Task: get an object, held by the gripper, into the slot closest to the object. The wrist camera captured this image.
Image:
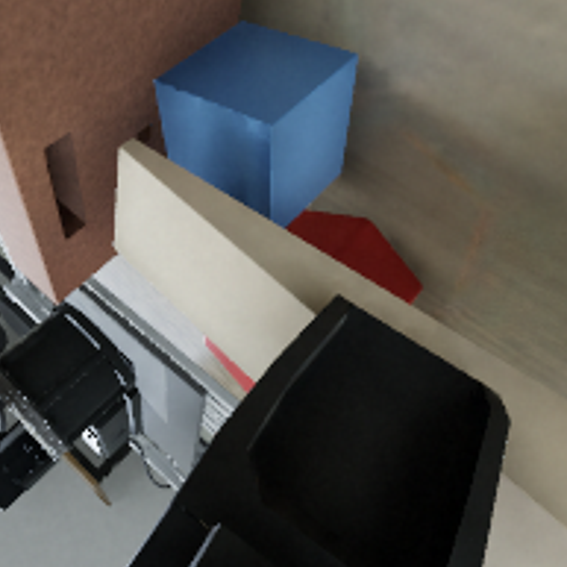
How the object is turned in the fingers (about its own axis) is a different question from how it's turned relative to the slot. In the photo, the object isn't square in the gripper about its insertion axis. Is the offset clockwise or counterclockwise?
Clockwise
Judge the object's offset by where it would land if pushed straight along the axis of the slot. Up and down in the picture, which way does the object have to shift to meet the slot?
Down
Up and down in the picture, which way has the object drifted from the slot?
Up
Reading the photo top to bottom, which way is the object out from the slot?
Toward the top
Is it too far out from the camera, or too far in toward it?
Too far in toward the camera, 2 mm.
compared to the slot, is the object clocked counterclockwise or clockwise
clockwise
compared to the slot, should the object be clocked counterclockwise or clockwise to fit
counterclockwise
